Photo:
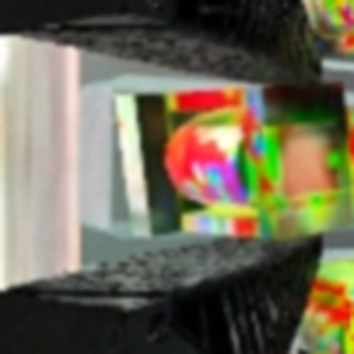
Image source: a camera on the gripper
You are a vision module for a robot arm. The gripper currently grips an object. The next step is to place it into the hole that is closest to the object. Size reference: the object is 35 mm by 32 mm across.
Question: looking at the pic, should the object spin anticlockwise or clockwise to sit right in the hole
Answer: clockwise
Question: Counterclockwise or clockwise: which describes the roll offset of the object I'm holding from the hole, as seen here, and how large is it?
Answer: Counterclockwise, 8°.
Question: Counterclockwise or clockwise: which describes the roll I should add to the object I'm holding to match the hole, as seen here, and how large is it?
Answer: Clockwise, 8°.
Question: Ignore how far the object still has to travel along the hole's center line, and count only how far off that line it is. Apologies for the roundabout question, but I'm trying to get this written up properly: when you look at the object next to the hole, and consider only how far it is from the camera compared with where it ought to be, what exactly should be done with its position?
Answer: Move it farther from the camera
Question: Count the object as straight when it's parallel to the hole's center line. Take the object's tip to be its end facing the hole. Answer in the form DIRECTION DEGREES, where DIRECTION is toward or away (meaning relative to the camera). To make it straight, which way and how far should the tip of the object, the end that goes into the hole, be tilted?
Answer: away 6
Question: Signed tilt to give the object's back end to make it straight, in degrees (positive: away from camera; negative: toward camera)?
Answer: -6°
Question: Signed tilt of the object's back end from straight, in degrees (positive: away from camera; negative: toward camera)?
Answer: +6°
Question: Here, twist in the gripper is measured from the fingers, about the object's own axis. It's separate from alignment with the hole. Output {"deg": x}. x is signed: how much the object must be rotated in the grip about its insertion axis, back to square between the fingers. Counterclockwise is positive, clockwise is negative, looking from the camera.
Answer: {"deg": -7}
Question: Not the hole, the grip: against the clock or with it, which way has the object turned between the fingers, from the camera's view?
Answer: against
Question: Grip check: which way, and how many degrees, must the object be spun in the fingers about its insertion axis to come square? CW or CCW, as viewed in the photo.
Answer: CW 7°
